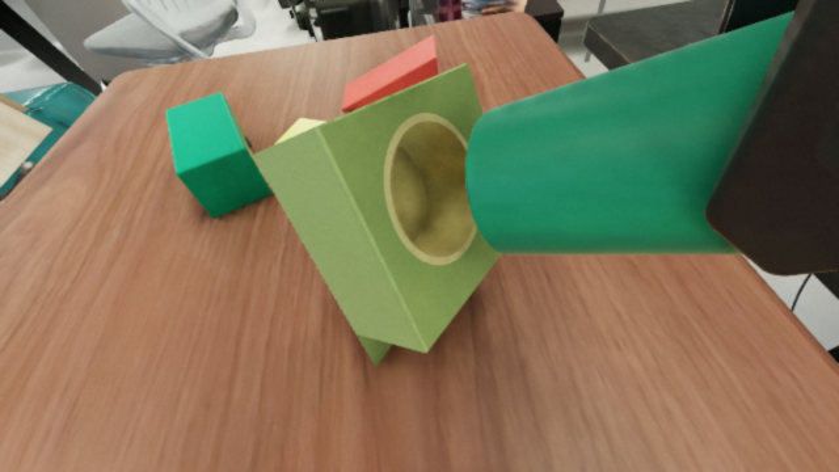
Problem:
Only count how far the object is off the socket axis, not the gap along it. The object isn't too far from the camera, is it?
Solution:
Yes, it is.
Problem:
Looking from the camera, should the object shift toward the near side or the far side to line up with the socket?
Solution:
Near side
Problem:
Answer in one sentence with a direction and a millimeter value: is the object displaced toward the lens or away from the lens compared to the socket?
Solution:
It is displaced 3.1 mm away from the lens.
